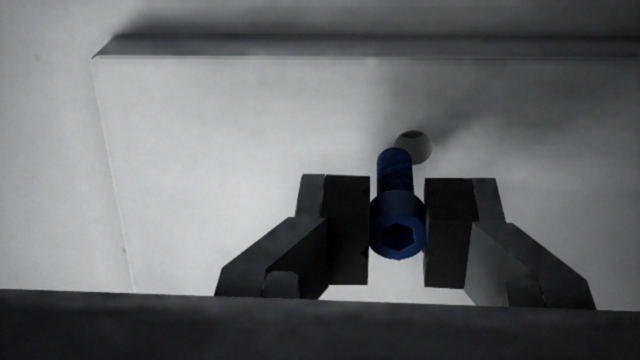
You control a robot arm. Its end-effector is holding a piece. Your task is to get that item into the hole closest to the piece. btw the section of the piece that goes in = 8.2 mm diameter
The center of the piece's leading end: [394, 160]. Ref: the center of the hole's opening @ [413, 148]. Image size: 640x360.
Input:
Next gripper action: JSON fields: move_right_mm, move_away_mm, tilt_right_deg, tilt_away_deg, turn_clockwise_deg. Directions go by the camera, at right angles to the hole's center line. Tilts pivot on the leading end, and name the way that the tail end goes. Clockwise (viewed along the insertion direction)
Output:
{"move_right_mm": 4.6, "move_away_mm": -2.5, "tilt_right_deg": 0, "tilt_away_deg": -6, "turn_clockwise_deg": 0}
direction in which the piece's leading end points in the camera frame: [0.06, -0.58, 0.81]
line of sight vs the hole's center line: 27°
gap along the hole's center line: 1.1 mm
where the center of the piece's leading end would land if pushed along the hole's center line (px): [394, 158]
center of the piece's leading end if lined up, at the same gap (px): [413, 150]
